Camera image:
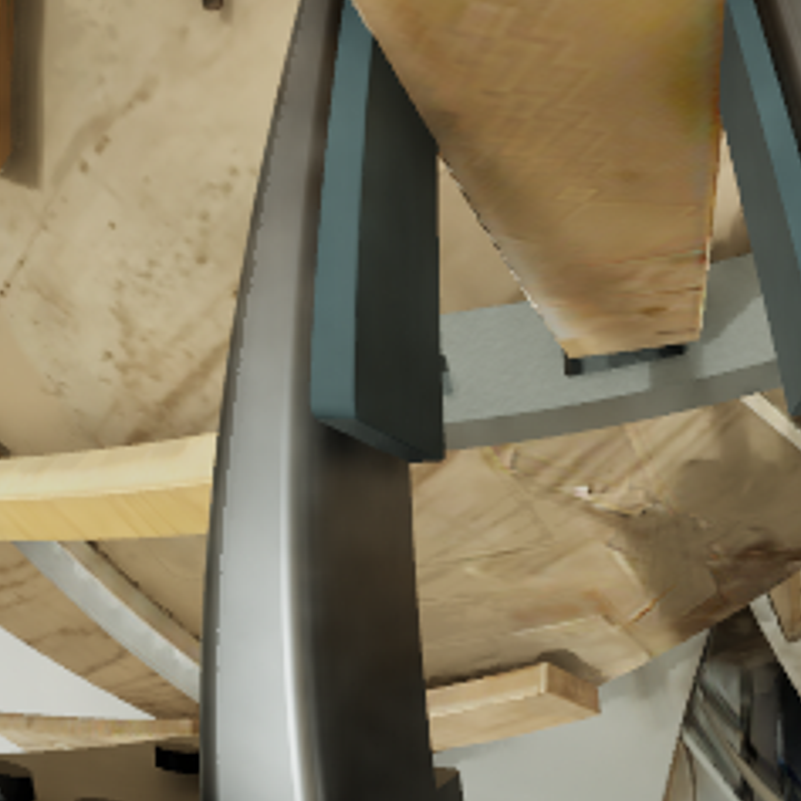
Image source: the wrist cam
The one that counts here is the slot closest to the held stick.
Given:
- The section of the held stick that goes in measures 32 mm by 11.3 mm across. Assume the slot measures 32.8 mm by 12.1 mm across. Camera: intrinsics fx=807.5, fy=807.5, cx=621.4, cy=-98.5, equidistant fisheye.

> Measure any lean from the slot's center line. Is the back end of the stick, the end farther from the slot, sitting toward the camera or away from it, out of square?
Toward the camera
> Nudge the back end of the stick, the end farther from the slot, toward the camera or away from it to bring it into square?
Away from it
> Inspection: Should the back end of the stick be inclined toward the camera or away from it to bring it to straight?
The back end should be inclined 5° away from the camera.
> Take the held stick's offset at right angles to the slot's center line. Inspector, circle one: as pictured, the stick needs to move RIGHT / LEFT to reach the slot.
Left
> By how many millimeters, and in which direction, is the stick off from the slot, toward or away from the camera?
1.9 mm toward the camera
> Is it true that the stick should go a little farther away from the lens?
Yes
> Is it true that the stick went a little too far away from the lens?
No
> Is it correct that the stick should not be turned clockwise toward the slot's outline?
Yes
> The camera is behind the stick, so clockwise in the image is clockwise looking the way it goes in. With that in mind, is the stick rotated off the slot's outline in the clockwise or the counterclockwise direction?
It's rotated off in the clockwise direction.
